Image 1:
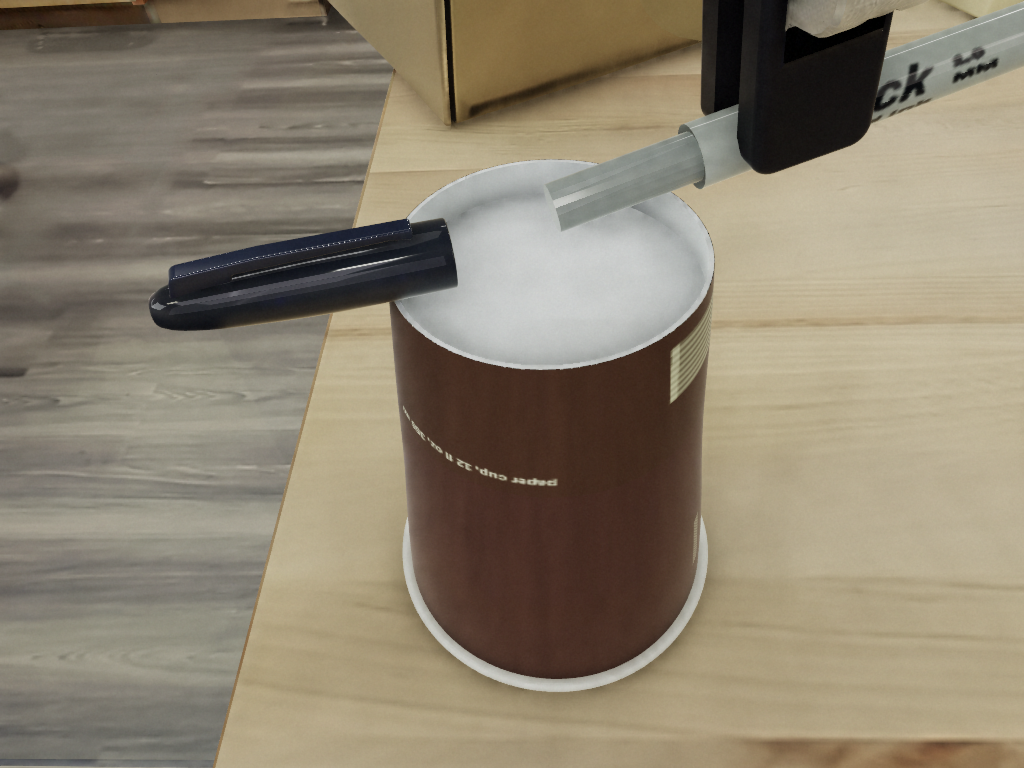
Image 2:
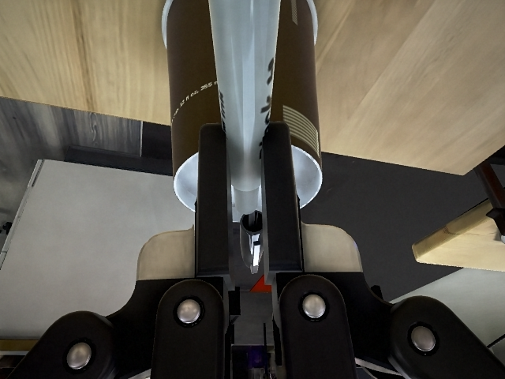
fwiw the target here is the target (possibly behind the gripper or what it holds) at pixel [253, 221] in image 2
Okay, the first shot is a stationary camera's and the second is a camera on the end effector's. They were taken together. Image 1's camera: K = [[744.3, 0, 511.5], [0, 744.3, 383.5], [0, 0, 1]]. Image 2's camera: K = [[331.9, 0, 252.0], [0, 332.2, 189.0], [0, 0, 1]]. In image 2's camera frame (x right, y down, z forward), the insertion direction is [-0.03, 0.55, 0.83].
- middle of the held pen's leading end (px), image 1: [552, 208]
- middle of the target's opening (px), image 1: [450, 252]
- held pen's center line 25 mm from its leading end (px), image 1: [682, 160]
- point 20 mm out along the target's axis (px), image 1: [560, 230]
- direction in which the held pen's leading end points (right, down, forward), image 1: [-0.94, 0.35, 0.00]
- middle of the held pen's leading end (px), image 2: [246, 203]
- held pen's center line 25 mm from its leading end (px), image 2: [246, 176]
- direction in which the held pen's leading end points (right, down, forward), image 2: [-0.01, 0.39, 0.92]
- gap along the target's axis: 19.6 mm
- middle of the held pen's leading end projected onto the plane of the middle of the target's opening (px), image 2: [245, 226]
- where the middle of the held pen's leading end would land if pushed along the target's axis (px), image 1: [445, 229]
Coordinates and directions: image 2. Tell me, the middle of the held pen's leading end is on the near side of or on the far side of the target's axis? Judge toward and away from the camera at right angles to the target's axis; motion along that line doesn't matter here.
near side
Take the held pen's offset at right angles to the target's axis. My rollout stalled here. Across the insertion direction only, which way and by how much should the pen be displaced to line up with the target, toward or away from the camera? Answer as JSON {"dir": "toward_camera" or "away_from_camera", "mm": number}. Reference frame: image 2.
{"dir": "away_from_camera", "mm": 2.7}
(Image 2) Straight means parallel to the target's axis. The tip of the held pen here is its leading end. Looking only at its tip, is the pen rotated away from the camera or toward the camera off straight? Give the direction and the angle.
Away from the camera, 11°
